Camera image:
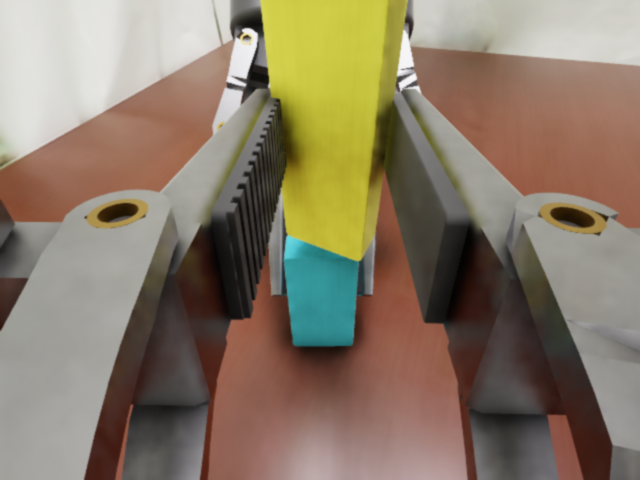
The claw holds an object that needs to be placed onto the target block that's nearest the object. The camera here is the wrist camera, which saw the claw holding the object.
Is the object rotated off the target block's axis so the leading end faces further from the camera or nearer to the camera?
further

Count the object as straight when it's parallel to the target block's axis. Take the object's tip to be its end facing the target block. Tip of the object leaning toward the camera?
No

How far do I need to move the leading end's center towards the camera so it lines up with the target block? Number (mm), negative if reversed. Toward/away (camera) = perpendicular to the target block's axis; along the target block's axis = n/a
-8.0

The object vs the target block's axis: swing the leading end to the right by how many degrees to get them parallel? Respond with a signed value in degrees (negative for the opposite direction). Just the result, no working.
0

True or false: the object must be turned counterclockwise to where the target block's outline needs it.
True

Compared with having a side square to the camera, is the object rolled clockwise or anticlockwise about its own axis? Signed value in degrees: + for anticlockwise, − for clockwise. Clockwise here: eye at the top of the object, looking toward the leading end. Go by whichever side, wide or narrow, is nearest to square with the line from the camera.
-25

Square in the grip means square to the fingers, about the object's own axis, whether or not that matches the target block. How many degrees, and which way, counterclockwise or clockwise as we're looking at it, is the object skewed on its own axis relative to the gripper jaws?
25 degrees clockwise

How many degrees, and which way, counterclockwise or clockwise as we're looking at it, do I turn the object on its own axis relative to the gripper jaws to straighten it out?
25 degrees counterclockwise

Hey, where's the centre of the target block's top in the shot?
x=321, y=245

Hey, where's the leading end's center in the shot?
x=330, y=236

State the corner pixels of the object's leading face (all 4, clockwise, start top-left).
x=303, y=212, x=375, y=237, x=360, y=263, x=285, y=235

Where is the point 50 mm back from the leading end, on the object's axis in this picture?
x=331, y=104

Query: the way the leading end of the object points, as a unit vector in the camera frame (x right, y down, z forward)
[0.01, 0.67, 0.74]

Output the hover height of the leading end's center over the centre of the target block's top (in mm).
11.7 mm

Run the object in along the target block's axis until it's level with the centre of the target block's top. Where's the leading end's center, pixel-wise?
x=330, y=259

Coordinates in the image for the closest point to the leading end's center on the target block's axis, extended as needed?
x=320, y=222
